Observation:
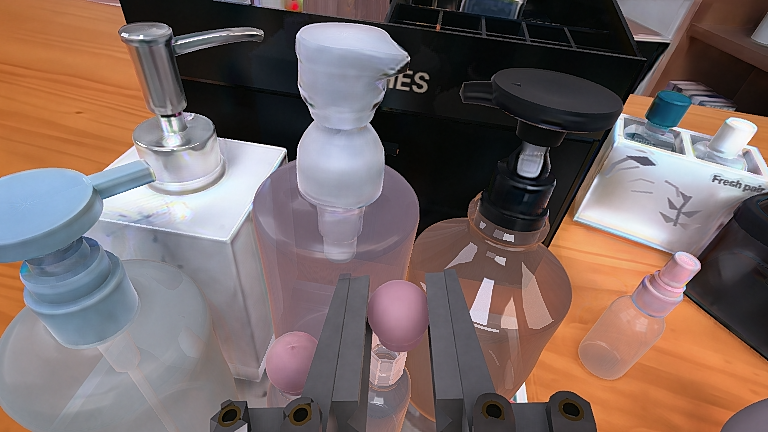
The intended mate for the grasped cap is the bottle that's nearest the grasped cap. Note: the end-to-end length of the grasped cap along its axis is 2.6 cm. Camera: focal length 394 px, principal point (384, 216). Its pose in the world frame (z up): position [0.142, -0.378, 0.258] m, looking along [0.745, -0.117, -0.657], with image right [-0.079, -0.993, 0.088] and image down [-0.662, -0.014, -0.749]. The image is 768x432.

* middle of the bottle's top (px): (387, 343)
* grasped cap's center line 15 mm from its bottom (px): (398, 308)
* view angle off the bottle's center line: 31°
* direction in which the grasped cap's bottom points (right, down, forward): [0.07, 0.81, 0.58]
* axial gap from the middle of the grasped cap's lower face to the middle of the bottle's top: 8.6 mm
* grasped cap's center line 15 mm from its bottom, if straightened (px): (404, 311)
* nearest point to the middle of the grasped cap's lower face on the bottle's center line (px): (389, 332)
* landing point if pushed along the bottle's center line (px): (398, 343)

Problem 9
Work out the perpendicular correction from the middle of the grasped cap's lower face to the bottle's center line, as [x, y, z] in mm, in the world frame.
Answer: [0.3, 4.7, 0.0]

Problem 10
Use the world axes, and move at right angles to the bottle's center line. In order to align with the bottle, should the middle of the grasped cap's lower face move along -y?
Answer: no

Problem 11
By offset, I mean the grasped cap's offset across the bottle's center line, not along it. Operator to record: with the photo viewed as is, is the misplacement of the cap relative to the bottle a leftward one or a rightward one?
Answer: Rightward

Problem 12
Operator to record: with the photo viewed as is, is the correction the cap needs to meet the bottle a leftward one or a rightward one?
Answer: Leftward

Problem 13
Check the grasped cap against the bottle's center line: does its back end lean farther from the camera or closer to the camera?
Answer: farther

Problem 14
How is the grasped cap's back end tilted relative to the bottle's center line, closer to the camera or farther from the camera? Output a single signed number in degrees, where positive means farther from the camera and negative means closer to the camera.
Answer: +4

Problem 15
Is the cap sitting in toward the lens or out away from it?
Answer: out

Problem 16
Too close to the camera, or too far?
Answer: Too far.

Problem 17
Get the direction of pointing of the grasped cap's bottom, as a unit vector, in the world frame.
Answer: [-0.11, -0.15, -0.98]

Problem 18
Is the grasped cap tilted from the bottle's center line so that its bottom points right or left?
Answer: right

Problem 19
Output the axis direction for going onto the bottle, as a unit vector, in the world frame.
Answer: [0.00, 0.00, -1.00]
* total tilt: 11°
